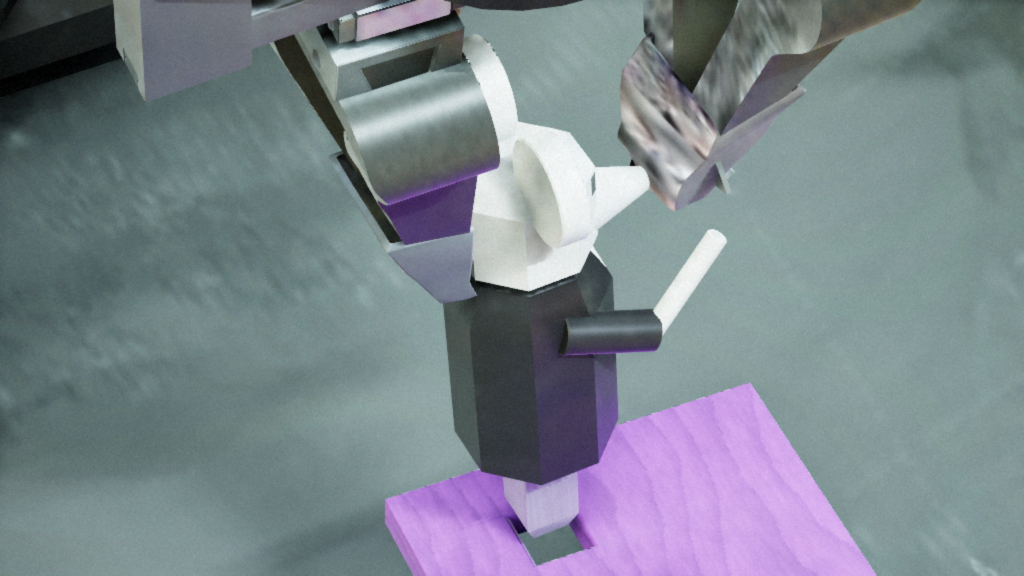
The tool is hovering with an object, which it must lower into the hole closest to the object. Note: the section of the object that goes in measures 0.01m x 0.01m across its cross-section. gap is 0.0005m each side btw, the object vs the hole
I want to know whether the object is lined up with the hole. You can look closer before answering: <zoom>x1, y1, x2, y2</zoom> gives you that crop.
<zoom>460, 346, 690, 576</zoom>
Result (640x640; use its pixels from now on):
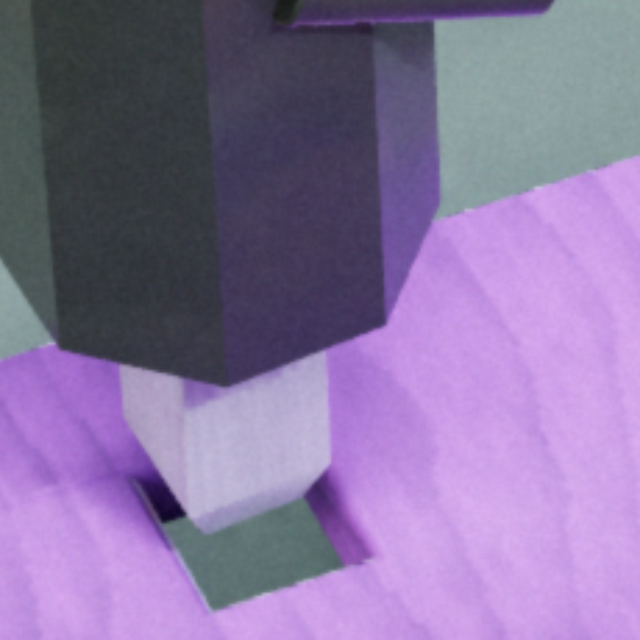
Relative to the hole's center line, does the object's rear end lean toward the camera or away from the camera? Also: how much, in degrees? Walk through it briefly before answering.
Bottom at (230, 480)
30 mm back along its center line: (208, 154)
If it were straight, that would be at (250, 168)
The difference has a component of 12.6 px away from the camera
At about 12.31 px/mm, that's 12.6 / 12.31 = 1.0 mm
Its rear end leans asin(1.0 / 30) = 2° that way, so its bottom points toward the camera
Final answer: 2° away
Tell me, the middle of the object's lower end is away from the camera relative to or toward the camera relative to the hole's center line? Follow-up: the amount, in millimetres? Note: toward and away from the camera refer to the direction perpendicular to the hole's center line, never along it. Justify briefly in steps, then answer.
Bottom at (230, 480), hole at (256, 513)
Gap along the axis ≈ 1.7 mm
Pushed straight in, it lands at (228, 497)
Its miss has a component of 13.5 px away from the camera
Scale that way ≈ 12.25 px/mm
Offset = 13.5 / 12.25 = 1.1 mm
Final answer: 1.1 mm away
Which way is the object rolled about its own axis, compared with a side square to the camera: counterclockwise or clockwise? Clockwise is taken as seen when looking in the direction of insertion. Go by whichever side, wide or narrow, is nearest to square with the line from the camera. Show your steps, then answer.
Across its bottom, its midline runs from (172, 503) to (287, 458)
Square to the camera, that would run from (166, 485) to (294, 476)
So it's rolled about 23° counterclockwise
Final answer: Counterclockwise
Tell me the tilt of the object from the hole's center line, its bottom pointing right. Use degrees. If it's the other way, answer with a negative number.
5
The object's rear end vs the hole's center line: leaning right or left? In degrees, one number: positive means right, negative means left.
-5
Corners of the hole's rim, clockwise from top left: (135, 474), (302, 420), (379, 552), (210, 608)
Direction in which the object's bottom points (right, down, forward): [0.05, 0.71, 0.70]
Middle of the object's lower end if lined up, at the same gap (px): (258, 496)
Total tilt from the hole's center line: 5°
